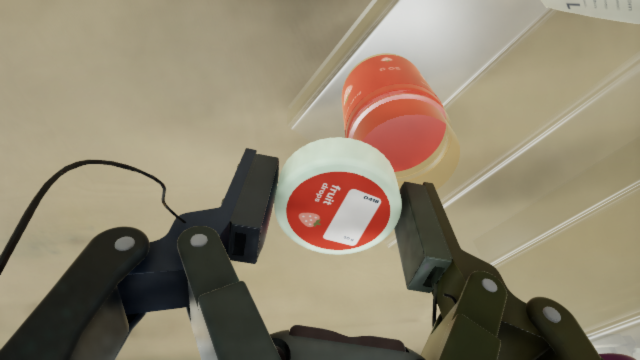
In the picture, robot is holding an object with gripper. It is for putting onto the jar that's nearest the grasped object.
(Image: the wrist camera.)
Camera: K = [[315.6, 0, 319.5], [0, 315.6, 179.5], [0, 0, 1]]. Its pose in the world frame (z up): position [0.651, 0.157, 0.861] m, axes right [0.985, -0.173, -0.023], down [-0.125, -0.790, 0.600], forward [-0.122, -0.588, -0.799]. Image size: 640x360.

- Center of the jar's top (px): [406, 162]
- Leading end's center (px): [336, 188]
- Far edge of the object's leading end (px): [347, 229]
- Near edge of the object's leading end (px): [323, 137]
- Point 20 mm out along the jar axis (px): [415, 190]
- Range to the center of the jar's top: 14.9 cm
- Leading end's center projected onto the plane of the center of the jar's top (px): [336, 184]

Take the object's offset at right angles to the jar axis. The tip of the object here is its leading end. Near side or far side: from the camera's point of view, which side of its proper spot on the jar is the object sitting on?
Far side

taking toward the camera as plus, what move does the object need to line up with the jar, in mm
+6 mm

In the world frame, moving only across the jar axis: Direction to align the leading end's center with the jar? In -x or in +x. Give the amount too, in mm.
33 mm +x

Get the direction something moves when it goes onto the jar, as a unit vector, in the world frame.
[0.00, 0.00, -1.00]

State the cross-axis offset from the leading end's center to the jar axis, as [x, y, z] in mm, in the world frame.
[32.9, 7.6, 0.0]
